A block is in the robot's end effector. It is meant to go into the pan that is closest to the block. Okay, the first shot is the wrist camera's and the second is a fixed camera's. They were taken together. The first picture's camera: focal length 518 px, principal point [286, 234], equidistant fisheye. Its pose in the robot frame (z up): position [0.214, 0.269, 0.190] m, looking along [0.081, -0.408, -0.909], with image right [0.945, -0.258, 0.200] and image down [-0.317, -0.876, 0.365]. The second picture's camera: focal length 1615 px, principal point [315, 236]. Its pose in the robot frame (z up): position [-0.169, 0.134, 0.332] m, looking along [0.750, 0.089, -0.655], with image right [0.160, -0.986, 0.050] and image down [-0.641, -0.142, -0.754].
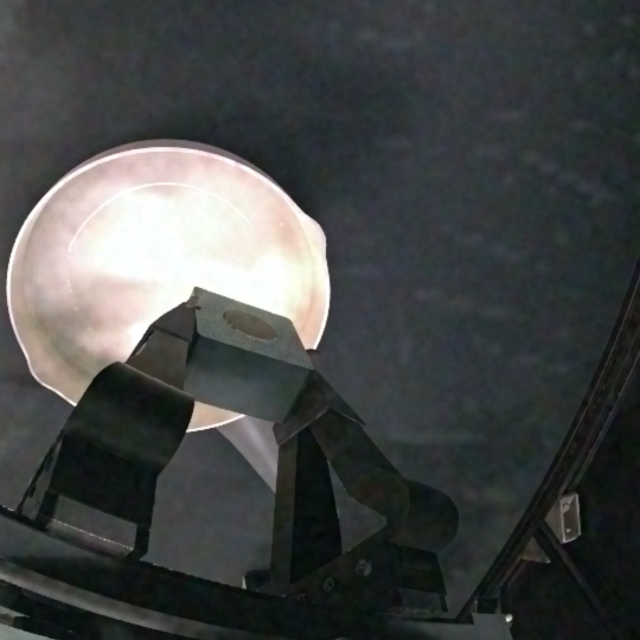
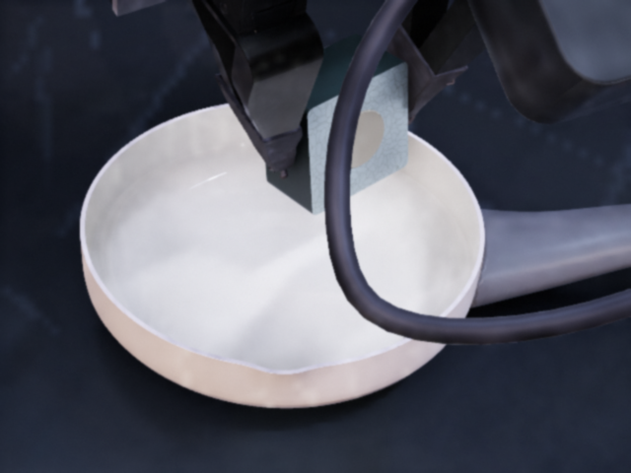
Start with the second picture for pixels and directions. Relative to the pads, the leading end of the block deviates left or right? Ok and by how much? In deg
0°

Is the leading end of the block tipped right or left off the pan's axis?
right

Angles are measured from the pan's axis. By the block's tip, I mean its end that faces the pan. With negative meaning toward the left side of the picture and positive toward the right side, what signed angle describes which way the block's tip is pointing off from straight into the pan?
+5°

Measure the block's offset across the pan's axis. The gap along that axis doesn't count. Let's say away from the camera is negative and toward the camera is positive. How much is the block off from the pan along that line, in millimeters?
-17.8 mm

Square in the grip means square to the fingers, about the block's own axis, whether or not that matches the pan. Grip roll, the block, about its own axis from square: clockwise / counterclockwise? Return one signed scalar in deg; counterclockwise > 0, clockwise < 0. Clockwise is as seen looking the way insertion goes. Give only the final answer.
9

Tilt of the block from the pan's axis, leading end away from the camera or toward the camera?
toward

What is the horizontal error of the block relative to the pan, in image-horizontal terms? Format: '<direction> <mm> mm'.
right 16.1 mm
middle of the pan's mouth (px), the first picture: [165, 308]
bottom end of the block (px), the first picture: [231, 328]
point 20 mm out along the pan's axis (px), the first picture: [165, 339]
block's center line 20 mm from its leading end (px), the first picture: [238, 355]
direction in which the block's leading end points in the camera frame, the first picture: [-0.19, -0.27, 0.94]
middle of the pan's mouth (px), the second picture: [279, 221]
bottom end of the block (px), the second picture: [337, 175]
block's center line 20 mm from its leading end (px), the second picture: [335, 119]
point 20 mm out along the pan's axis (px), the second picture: [282, 167]
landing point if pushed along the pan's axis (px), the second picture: [337, 186]
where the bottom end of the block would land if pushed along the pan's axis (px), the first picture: [230, 322]
